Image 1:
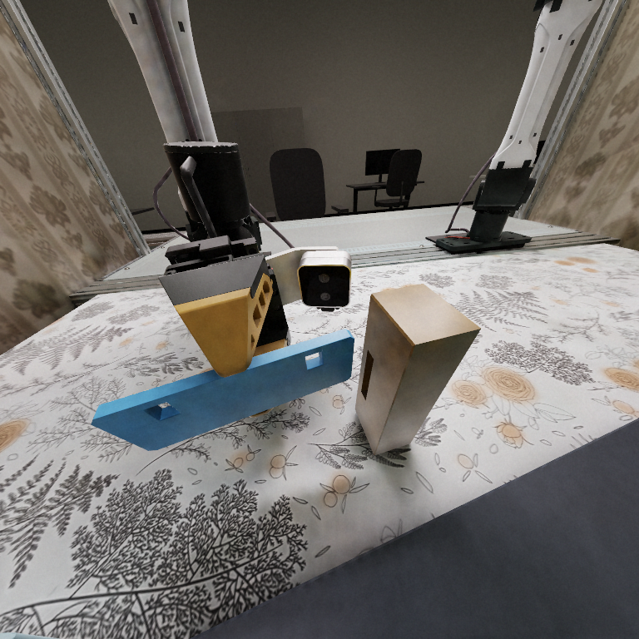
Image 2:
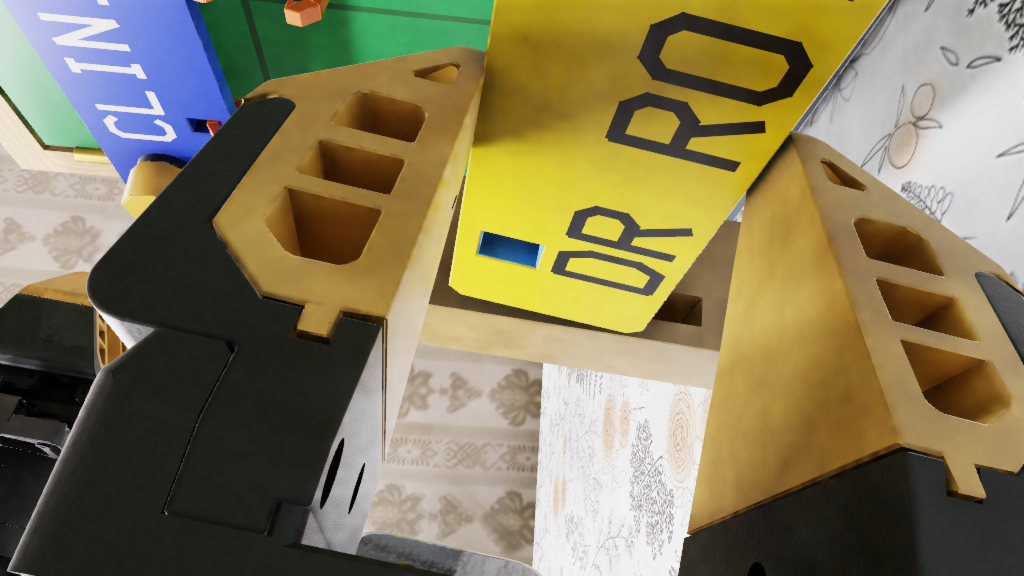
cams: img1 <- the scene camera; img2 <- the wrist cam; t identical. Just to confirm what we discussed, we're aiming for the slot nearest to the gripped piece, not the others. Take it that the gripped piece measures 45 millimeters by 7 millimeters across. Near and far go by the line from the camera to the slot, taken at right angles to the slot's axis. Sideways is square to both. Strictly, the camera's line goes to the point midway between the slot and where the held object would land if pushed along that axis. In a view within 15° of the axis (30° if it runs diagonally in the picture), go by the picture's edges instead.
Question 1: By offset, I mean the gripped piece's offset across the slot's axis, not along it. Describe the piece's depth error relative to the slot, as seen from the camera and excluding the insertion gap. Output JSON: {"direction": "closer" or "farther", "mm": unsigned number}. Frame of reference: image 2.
{"direction": "closer", "mm": 12}

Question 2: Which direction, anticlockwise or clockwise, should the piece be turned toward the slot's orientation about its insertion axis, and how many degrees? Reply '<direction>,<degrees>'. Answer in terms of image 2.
anticlockwise,3.5

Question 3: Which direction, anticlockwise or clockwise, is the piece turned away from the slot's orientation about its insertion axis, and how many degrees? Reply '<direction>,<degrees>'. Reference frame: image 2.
clockwise,3.5

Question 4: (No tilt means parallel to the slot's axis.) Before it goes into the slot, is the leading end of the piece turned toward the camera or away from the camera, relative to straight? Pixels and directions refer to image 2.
toward

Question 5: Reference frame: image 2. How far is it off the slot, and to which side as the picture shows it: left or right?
13 mm to the left
